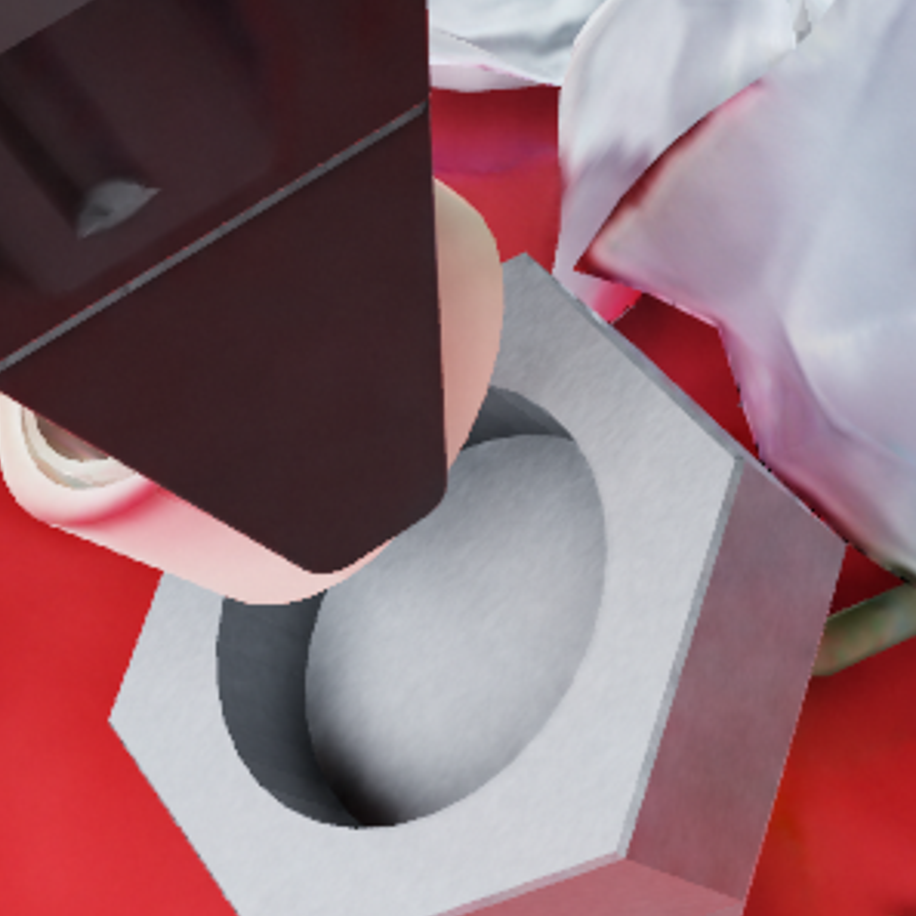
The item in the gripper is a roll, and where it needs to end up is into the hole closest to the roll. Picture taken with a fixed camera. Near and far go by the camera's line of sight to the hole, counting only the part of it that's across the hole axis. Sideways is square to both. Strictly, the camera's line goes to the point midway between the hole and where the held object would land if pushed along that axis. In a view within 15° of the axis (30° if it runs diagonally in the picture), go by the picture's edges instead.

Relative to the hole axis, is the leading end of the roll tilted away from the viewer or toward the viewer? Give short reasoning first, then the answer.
Leading end at (339, 393)
10 mm back along its center line: (239, 337)
If it were straight, that would be at (253, 338)
The difference has a component of 13.1 px away from the viewer
At about 9.19 px/mm, that's 13.1 / 9.19 = 1.4 mm
Its rear end leans asin(1.4 / 10) = 8° that way, so its leading end points toward the viewer
Answer: Toward

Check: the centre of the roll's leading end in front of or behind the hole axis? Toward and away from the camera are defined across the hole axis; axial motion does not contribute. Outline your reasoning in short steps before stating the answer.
Leading end at (339, 393), hole at (402, 597)
Gap along the axis ≈ 6.5 mm
Pushed straight in, it lands at (390, 425)
Its miss has a component of 98.7 px away from the viewer
Scale that way ≈ 9.21 px/mm
Offset = 98.7 / 9.21 = 10.7 mm
Answer: Behind

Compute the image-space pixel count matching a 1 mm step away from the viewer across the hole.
9.6

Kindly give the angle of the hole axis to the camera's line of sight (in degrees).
42

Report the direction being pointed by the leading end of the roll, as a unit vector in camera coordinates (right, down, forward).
[0.52, 0.31, 0.79]

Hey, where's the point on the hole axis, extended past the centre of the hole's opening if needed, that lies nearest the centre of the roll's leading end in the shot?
(350, 571)
